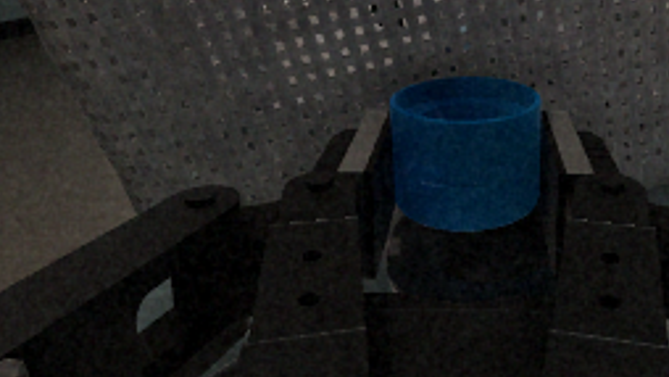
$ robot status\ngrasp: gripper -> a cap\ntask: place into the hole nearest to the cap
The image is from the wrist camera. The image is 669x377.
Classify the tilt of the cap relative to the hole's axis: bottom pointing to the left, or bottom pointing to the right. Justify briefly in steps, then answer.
Bottom at [468, 198]
20 mm back along its center line: [466, 115]
If it were straight, that would be at [452, 122]
The difference has a component of 14.6 px to the right
At about 4.51 px/mm, that's 14.6 / 4.51 = 3.2 mm
Its rear end leans asin(3.2 / 20) = 9° that way, so its bottom points to the left
Final answer: Left
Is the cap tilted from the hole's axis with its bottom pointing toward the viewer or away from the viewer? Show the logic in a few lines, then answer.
If it were straight, the cap would be seen about 55° from end-on
It's seen about 64° from end-on
Its rear end leans 64 - 55 = 9° away from the viewer, so its bottom points toward the viewer
Final answer: Toward
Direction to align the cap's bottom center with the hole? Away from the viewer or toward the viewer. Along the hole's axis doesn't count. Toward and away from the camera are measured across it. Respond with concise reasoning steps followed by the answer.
Bottom at [468, 198], hole at [499, 230]
Gap along the axis ≈ 13.3 mm
Pushed straight in, it lands at [477, 245]
Its miss has a component of 9.8 px toward the viewer
Scale that way ≈ 2.69 px/mm
Offset = 9.8 / 2.69 = 3.6 mm
Final answer: Away
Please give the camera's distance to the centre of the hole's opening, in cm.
16.5 cm
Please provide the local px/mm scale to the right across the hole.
4.1
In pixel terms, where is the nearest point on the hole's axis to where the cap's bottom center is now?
[490, 185]
